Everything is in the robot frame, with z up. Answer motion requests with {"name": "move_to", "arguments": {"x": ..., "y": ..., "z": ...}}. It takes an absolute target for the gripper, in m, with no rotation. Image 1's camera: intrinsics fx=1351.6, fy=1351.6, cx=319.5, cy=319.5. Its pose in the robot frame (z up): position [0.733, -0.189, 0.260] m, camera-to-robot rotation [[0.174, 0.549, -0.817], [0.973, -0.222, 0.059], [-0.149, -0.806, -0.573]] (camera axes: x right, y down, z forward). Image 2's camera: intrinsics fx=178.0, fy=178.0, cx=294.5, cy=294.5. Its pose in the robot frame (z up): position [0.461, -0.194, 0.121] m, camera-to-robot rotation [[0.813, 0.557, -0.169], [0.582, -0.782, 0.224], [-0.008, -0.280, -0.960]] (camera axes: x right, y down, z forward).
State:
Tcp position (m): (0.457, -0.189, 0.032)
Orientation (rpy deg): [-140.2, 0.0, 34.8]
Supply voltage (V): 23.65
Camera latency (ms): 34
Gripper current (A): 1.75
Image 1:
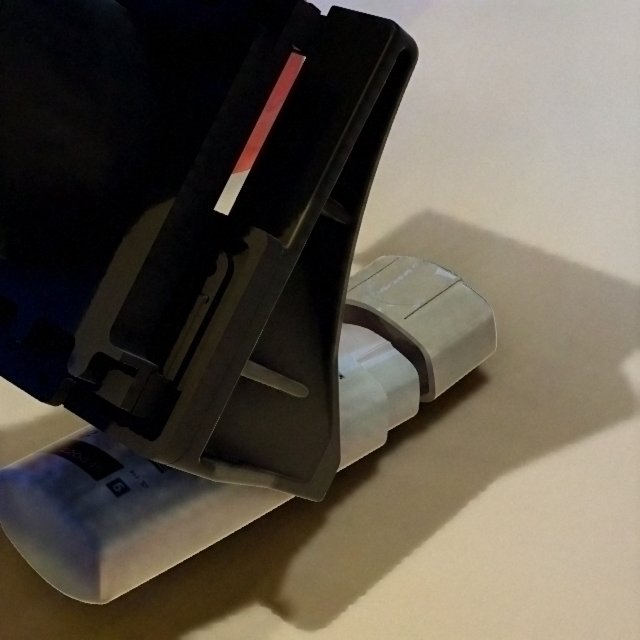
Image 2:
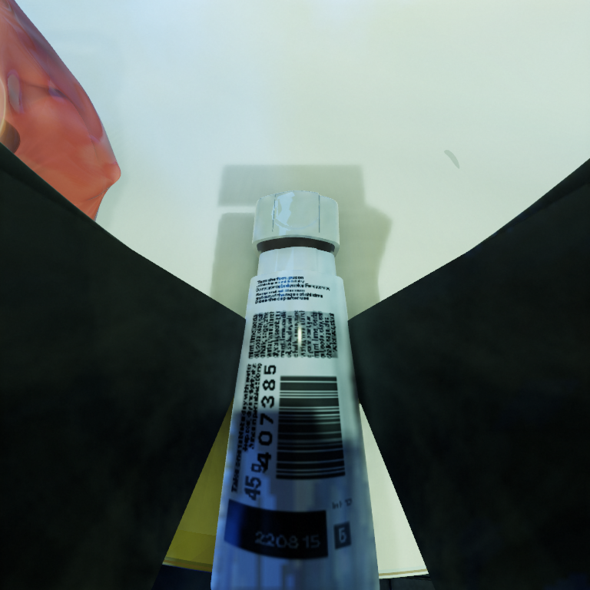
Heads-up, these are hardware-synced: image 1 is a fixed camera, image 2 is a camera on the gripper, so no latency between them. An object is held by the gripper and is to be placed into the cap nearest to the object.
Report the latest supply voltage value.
23.65 V

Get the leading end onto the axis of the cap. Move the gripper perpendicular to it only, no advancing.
{"name": "move_to", "arguments": {"x": 0.457, "y": -0.189, "z": 0.036}}
